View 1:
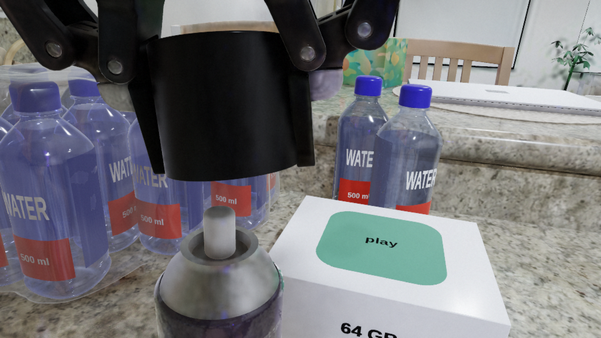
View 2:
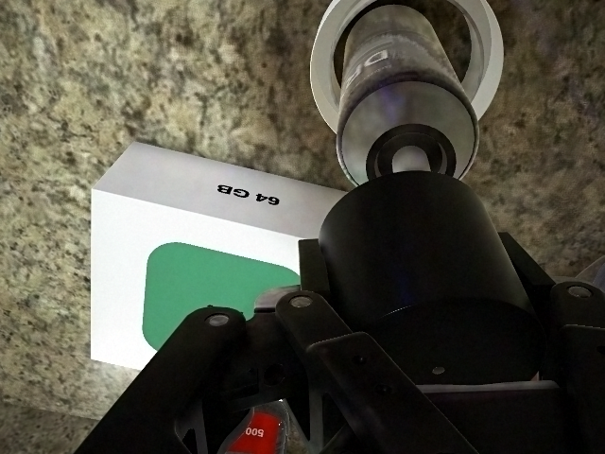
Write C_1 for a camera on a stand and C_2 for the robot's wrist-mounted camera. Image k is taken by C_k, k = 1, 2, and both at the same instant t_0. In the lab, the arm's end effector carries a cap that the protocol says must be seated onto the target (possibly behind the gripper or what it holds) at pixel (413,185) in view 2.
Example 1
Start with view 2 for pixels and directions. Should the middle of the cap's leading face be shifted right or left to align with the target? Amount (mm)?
5.9 mm right

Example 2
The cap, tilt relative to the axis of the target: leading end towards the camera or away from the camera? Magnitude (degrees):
10° towards

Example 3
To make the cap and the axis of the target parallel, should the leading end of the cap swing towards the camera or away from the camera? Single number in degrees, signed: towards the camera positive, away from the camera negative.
-10

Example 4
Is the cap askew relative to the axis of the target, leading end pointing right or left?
left

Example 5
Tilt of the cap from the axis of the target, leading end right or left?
left

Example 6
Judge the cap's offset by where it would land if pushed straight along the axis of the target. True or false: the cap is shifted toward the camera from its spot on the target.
False

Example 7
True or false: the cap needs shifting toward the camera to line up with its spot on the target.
True
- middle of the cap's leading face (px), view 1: x=234, y=166
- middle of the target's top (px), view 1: x=219, y=211
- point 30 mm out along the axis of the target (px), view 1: x=216, y=134
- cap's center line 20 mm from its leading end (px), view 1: x=228, y=114
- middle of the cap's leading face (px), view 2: x=402, y=239
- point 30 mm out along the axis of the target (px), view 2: x=423, y=237
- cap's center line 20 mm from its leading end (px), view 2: x=415, y=288
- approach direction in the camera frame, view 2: [0.09, -0.53, 0.84]
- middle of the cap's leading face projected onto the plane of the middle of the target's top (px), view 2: x=399, y=215
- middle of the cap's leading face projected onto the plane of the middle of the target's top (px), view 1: x=234, y=199

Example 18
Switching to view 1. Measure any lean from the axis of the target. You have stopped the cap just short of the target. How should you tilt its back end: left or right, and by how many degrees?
Right, 6°

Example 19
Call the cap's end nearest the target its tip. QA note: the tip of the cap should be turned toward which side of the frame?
Left
